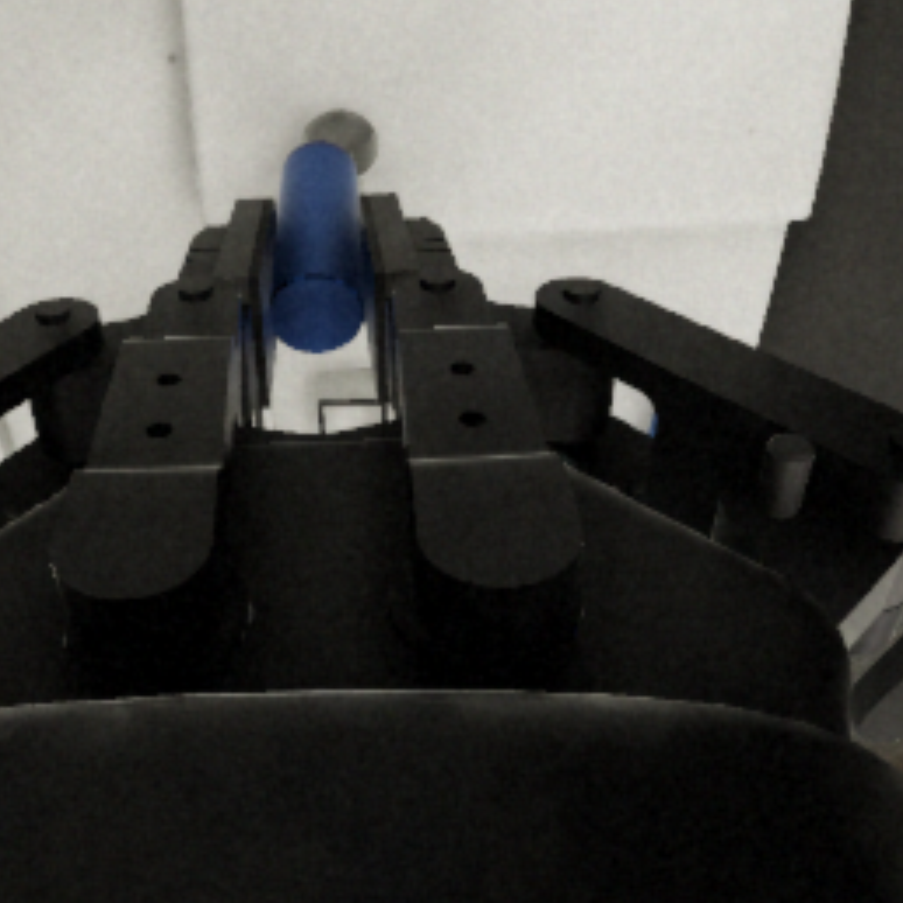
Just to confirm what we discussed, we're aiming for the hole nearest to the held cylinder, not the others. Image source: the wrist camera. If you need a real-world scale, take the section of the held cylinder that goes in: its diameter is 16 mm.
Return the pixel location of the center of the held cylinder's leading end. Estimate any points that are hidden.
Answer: (319, 174)
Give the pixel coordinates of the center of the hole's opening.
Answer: (339, 146)
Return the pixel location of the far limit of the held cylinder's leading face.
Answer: (319, 207)
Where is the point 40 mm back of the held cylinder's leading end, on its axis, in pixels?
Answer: (317, 282)
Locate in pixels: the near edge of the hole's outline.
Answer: (340, 110)
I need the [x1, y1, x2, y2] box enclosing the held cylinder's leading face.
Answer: [281, 140, 357, 207]
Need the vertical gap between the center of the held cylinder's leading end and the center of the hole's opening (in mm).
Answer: 8.4 mm
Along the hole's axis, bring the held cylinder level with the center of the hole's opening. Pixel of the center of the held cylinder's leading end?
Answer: (319, 157)
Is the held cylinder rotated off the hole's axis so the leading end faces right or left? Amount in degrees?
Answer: 0 degrees
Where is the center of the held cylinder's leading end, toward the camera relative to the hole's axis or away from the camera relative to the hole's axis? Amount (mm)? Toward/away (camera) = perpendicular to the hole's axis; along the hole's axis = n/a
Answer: away, 2.8 mm
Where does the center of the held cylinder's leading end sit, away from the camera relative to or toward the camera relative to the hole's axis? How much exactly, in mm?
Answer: away, 2.8 mm
